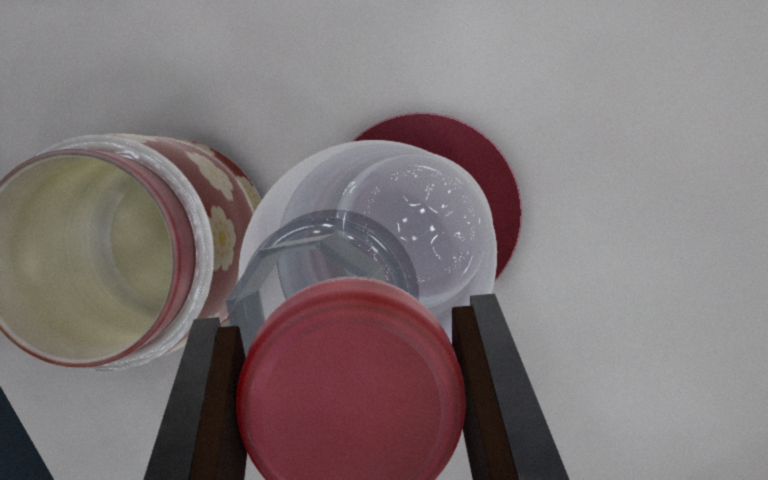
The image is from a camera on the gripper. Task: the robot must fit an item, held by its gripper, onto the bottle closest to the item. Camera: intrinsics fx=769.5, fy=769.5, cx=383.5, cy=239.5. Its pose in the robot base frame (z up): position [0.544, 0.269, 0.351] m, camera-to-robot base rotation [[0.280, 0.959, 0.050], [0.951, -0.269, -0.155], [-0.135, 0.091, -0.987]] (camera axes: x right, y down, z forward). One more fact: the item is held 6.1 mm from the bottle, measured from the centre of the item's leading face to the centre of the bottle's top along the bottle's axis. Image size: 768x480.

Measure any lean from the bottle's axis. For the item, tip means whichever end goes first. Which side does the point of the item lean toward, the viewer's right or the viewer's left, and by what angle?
The viewer's left, 10°
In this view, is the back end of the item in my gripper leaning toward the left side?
No
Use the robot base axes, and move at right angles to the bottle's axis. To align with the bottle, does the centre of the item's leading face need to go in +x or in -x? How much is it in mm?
9.8 mm -x
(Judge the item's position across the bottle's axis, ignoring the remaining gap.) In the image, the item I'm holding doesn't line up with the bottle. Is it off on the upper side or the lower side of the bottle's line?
lower
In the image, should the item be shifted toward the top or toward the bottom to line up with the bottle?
Toward the top
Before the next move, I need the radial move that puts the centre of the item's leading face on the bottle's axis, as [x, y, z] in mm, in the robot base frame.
[-9.8, -6.8, 0.0]
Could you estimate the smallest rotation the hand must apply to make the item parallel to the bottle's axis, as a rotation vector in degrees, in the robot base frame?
[10, -3, 0]
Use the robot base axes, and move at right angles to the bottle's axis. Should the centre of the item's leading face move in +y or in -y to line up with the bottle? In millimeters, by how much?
6.8 mm -y
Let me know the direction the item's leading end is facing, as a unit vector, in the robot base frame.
[-0.04, -0.17, -0.99]
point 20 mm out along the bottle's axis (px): [268, 347]
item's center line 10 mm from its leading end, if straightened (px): [339, 394]
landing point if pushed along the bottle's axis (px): [358, 366]
